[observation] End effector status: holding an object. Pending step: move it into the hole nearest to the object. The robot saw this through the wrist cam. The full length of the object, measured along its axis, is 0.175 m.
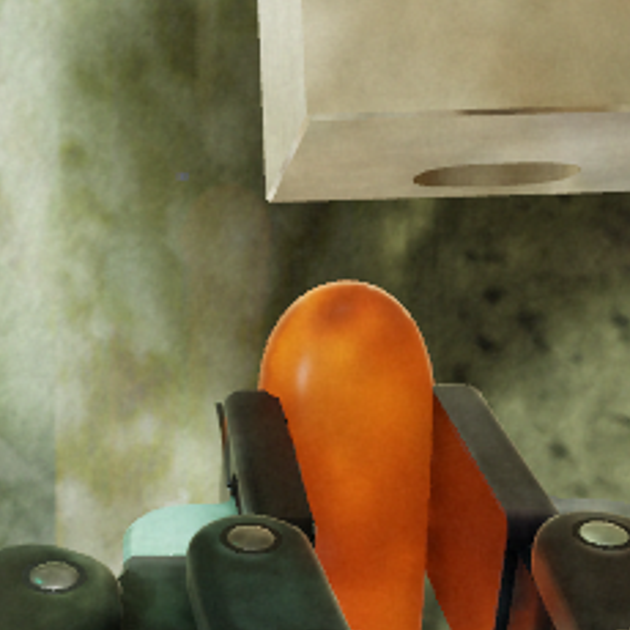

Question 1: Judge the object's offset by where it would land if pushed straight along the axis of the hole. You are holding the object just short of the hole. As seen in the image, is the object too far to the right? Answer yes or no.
No

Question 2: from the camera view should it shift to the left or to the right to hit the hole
to the right

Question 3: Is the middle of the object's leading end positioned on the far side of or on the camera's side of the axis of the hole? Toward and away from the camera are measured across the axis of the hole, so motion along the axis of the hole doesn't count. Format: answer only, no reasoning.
Camera's side

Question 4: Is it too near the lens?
Yes

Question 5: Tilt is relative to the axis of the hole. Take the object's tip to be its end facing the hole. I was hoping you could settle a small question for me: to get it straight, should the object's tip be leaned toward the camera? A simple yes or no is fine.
No

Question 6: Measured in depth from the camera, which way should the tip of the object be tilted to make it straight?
Away from the camera
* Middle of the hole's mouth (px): [495, 175]
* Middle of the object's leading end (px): [343, 280]
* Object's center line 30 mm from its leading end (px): [352, 523]
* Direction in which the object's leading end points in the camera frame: [-0.04, -1.00, -0.01]
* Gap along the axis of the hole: 15.9 mm
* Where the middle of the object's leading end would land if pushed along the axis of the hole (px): [338, 154]
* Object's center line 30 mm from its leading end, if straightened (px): [354, 524]
